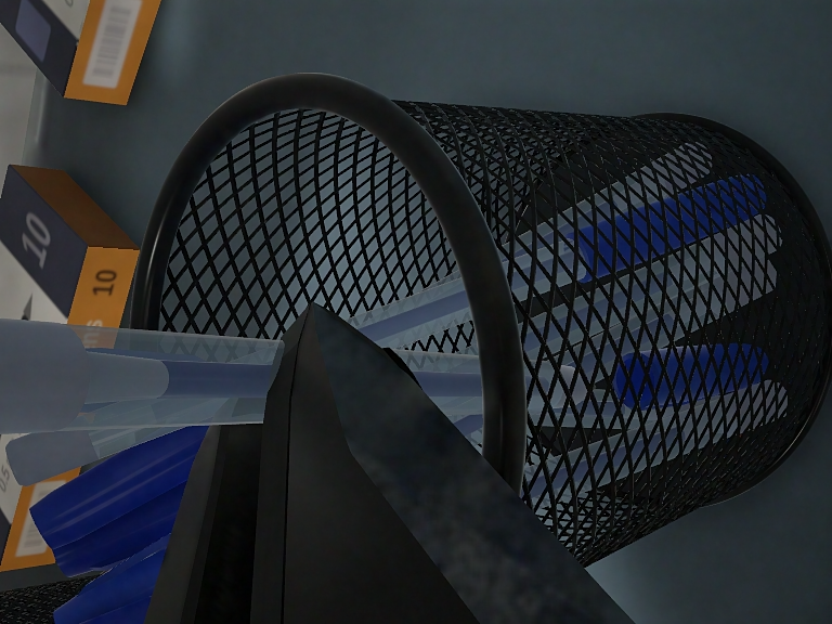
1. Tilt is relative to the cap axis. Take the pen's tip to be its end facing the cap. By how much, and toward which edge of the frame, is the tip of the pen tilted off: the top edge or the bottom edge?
3° toward the bottom edge

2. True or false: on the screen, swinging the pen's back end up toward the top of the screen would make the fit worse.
True

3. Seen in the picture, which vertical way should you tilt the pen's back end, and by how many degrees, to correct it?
Down, 3°

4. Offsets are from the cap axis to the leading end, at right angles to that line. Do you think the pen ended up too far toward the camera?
No

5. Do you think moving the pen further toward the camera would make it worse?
No

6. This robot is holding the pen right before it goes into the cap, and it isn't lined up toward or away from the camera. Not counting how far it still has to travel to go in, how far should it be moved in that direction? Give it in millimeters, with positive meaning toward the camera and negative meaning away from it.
+6 mm

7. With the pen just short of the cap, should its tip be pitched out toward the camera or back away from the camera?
Out toward the camera
